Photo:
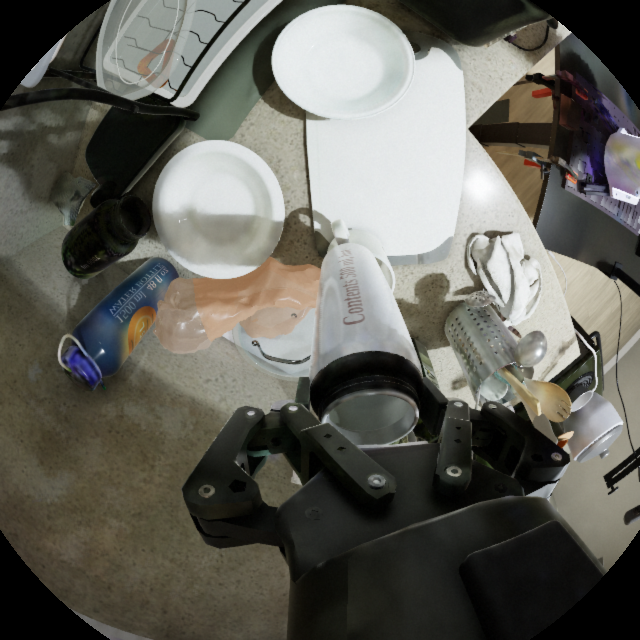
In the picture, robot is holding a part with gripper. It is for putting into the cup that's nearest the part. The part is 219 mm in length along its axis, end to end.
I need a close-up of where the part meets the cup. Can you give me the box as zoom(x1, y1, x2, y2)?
zoom(220, 170, 560, 510)
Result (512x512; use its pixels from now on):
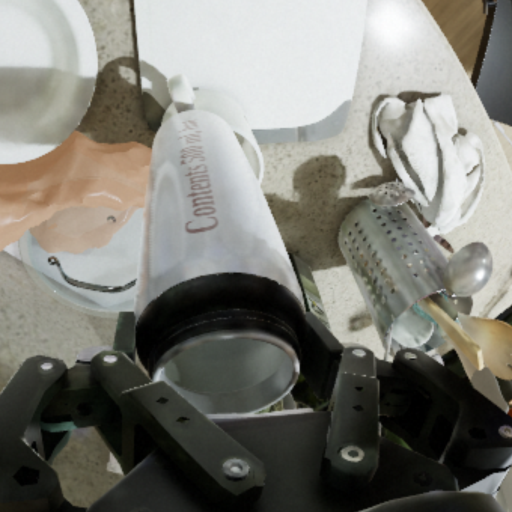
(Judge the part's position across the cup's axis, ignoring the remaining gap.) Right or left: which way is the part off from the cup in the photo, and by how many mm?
Left, 11 mm
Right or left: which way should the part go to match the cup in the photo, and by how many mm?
Right, 11 mm
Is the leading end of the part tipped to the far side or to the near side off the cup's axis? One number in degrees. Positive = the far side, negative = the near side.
4
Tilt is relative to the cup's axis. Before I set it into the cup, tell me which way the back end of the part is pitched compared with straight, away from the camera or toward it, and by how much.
Toward the camera by 4°
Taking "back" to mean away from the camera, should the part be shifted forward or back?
back
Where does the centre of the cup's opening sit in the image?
(212, 172)
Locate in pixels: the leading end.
(195, 150)
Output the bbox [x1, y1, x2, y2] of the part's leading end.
[152, 110, 237, 188]
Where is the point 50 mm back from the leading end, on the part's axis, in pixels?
(199, 177)
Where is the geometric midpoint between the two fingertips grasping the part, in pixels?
(214, 325)
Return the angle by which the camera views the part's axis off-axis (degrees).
22°
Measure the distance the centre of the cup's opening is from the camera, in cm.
35.0 cm
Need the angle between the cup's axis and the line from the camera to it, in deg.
29°
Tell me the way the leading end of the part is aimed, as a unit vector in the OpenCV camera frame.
[0.04, -0.54, 0.84]
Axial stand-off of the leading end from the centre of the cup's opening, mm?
Hard to tell at this size: probably 4 to 40 mm. A closer look would help.
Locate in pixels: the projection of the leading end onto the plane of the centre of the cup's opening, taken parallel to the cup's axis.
(194, 143)
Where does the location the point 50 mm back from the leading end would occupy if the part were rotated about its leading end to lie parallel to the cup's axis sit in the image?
(198, 181)
